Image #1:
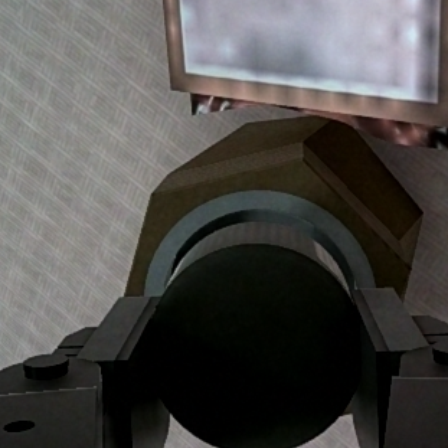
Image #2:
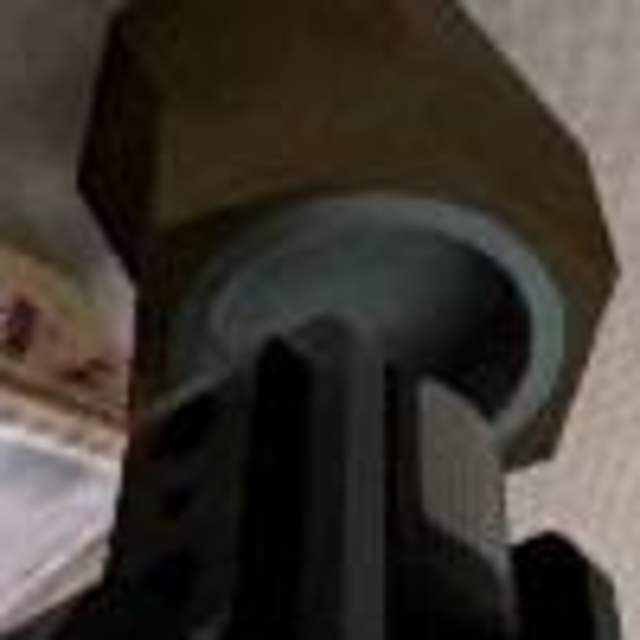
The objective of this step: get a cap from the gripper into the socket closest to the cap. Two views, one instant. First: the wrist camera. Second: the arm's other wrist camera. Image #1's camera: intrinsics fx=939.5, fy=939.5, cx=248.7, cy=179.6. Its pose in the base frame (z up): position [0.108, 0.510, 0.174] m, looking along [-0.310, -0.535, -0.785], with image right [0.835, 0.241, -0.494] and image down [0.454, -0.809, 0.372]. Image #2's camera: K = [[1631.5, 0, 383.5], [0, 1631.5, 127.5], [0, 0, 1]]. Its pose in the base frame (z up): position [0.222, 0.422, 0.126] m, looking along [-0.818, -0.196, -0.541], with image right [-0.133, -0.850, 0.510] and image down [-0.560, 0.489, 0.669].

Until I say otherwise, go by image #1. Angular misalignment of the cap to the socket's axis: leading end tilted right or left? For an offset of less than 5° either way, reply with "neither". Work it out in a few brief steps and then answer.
Leading end at [258, 313]
20 mm back along its center line: [255, 346]
If it were straight, that would be at [252, 355]
The difference has a component of 2.4 px right
At about 6.97 px/mm, that's 2.4 / 6.97 = 0.3 mm
Its rear end leans asin(0.3 / 20) = 1° that way, so its leading end points left
Answer: neither
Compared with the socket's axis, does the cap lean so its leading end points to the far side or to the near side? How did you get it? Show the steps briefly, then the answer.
Leading end at [258, 313]
20 mm back along its center line: [255, 346]
If it were straight, that would be at [252, 355]
The difference has a component of 9.5 px to the near side
At about 6.65 px/mm, that's 9.5 / 6.65 = 1.4 mm
Its rear end leans asin(1.4 / 20) = 4° that way, so its leading end points to the far side
Answer: Far side
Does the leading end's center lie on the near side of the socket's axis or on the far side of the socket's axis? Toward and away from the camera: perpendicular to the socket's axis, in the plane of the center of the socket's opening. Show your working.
Image #1: leading end at [258, 313], socket at [259, 305]
Image #2: leading end at [349, 469], socket at [368, 351]
Let g be the gap along the axis, d the offset away from image #1's camera, and s the offset to the right in image #1
s ≈ -0.1 mm
In image #1 it looks 1.3 mm out along the axis: 0.3 g + 0.95 d = 1.3
In image #2 it looks 11.4 mm out along the axis: 0.68 g - 0.29 d - 0.67 s = 11.4
Solving: g = 15.2 mm, d = -3.4 mm
Answer: Near side
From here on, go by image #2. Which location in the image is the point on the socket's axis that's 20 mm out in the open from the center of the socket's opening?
[382, 493]
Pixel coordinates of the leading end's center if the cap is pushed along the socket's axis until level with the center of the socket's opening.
[341, 364]
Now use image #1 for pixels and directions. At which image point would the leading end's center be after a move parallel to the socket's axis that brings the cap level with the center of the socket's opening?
[261, 287]
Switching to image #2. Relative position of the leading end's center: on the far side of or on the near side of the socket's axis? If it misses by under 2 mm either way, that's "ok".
ok
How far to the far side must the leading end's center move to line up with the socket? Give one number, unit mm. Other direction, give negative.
-1.5
